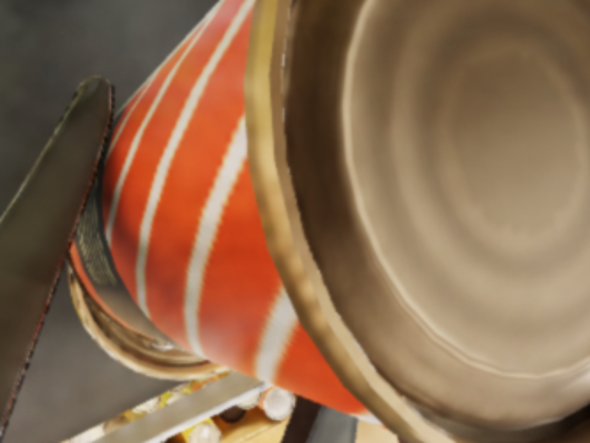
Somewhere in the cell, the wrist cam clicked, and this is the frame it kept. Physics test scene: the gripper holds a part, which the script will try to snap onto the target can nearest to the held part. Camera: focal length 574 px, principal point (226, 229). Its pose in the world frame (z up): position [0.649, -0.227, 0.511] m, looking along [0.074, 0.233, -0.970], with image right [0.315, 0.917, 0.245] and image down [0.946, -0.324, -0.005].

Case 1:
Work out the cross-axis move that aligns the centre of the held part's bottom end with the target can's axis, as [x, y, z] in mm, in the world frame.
[9.9, -1.3, 0.0]
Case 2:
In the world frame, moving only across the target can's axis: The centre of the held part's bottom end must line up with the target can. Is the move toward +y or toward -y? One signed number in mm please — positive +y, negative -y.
-1
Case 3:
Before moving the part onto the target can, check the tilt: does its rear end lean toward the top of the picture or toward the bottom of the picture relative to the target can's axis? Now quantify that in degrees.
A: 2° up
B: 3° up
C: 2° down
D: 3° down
B
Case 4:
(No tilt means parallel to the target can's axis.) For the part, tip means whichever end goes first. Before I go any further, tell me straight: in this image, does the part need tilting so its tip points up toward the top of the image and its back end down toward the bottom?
Yes
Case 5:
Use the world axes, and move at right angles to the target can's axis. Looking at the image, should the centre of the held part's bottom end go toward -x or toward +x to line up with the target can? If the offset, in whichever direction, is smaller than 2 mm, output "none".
+x
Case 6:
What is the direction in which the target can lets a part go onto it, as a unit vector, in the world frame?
[0.00, 0.00, -1.00]
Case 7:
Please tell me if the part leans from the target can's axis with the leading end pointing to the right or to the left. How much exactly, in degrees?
Left, 10°
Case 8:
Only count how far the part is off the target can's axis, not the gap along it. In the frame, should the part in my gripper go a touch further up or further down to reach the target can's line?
down
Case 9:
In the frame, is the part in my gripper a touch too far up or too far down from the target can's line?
up
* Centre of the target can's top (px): (188, 263)
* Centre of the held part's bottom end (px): (185, 220)
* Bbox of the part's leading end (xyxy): [59, 99, 291, 343]
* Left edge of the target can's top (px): (66, 265)
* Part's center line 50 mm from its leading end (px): (308, 192)
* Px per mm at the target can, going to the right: 4.3
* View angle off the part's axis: 20°
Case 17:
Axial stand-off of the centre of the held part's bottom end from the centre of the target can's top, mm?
Hard to tell from nearly end-on: probably 0 to 12 mm. A side view would help.
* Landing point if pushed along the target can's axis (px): (180, 221)
